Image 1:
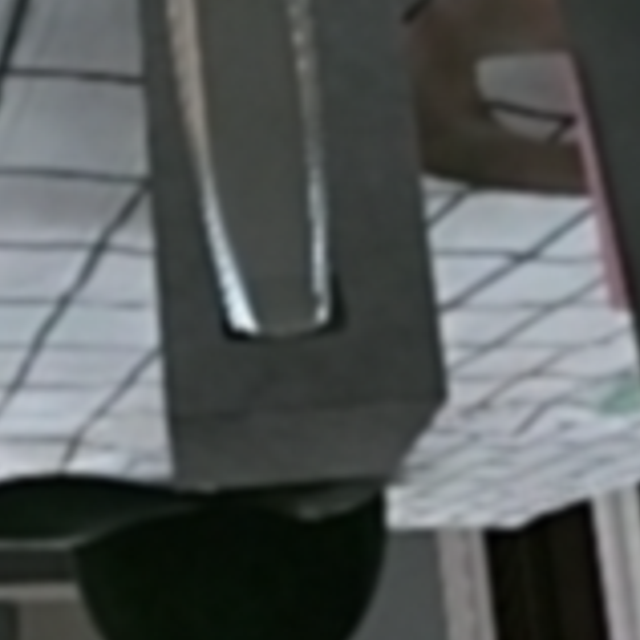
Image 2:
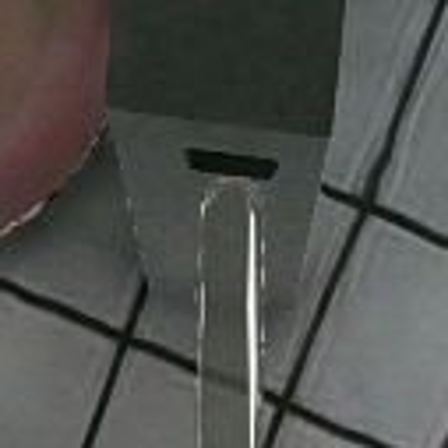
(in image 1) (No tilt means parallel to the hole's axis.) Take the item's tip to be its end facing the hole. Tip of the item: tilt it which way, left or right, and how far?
4.8° to the left

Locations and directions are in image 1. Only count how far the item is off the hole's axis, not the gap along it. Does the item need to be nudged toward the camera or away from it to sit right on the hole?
Away from it
